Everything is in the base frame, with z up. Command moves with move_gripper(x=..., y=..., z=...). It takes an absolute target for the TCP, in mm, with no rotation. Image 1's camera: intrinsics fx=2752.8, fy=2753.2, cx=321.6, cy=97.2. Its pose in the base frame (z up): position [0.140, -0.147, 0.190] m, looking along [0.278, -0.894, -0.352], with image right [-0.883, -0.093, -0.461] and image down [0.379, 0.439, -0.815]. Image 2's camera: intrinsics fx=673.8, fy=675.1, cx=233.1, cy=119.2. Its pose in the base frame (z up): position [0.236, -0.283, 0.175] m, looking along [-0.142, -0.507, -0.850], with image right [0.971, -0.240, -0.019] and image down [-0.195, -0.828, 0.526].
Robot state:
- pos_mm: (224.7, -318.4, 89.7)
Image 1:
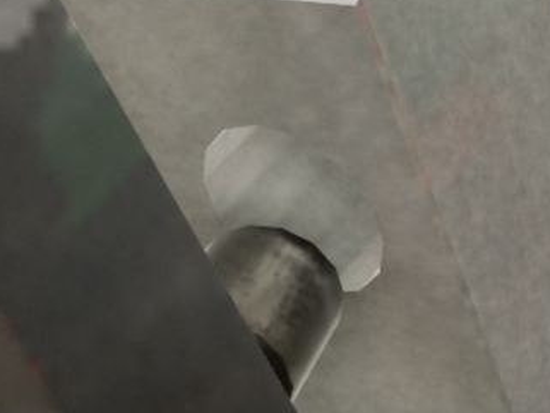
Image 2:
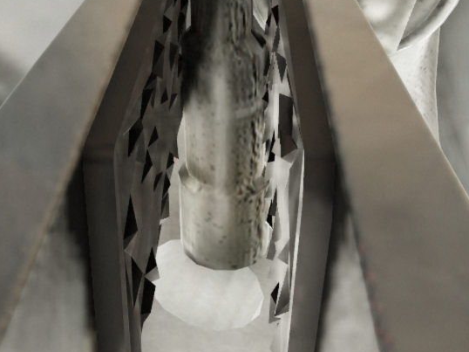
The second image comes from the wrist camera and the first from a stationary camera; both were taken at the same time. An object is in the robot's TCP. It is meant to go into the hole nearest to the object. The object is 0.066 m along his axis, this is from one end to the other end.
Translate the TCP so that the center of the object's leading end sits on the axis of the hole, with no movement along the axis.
move_gripper(x=223.6, y=-317.7, z=94.0)
